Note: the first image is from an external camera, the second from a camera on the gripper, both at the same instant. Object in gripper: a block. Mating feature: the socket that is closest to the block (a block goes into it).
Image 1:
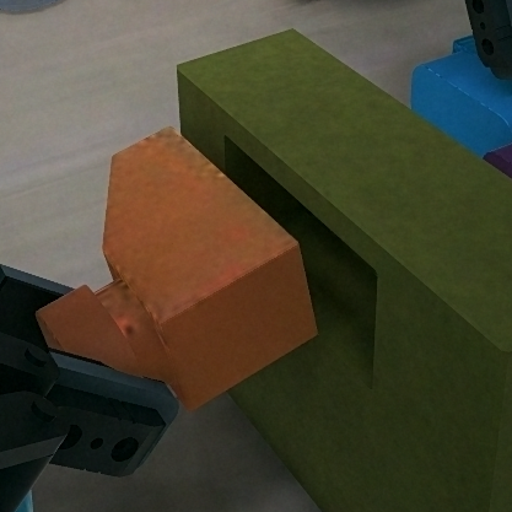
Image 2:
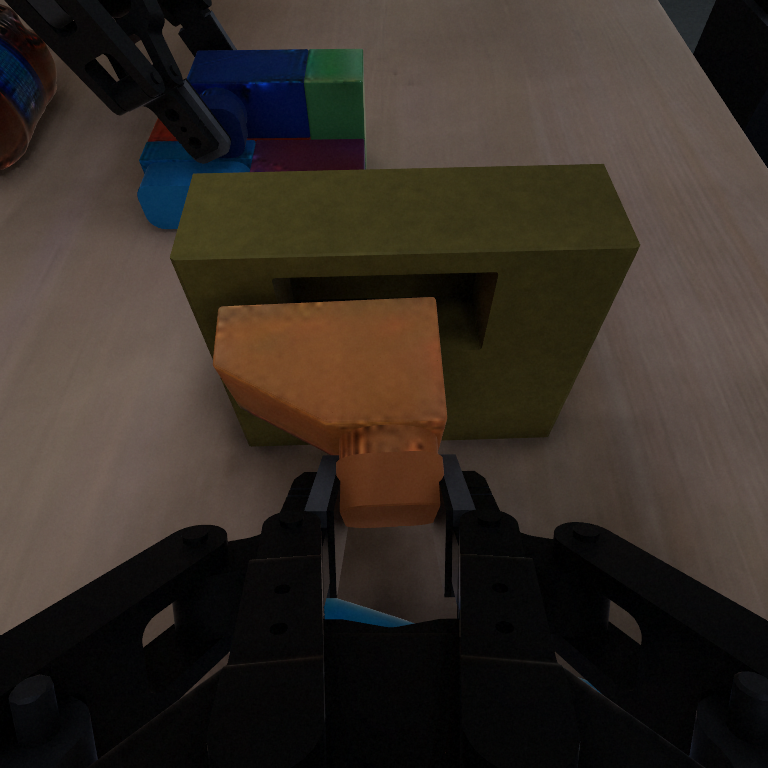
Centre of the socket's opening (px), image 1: (293, 254)
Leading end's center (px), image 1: (241, 223)
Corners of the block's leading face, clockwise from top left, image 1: (170, 123), (300, 241), (320, 335), (194, 209)
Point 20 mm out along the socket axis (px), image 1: (223, 282)
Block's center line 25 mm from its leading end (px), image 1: (157, 270)
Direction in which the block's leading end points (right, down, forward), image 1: [0.86, -0.44, 0.27]
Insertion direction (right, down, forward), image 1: [0.89, -0.28, 0.36]
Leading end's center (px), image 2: (332, 328)
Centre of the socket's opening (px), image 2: (385, 317)
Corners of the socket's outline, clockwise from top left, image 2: (271, 278), (499, 272), (481, 349), (289, 355)
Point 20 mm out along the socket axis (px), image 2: (388, 368)
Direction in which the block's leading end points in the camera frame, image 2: [-0.05, -0.91, 0.42]
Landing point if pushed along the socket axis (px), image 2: (332, 316)
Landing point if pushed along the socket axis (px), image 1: (257, 217)
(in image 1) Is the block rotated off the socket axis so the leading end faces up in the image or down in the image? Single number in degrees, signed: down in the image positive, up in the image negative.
-8
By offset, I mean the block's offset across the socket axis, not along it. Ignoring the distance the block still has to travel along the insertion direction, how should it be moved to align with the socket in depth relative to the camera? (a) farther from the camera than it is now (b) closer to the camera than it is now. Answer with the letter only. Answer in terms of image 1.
b
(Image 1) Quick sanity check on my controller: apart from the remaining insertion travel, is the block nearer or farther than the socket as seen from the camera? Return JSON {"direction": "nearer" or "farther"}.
{"direction": "farther"}
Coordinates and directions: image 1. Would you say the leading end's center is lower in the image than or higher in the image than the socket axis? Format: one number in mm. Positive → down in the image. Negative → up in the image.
-11.8
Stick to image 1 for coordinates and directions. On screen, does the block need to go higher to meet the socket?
No
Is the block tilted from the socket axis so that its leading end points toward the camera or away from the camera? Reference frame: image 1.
Toward
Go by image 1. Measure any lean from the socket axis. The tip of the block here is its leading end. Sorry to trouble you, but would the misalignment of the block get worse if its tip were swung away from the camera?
No
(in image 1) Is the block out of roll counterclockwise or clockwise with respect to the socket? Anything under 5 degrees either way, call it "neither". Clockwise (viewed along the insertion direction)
neither
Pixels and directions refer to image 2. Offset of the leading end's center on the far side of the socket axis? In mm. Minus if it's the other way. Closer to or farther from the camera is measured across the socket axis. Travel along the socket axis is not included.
-0.2
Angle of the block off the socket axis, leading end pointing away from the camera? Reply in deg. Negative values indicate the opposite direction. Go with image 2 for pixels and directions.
-10
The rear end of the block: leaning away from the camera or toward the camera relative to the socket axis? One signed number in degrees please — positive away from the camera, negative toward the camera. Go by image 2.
10
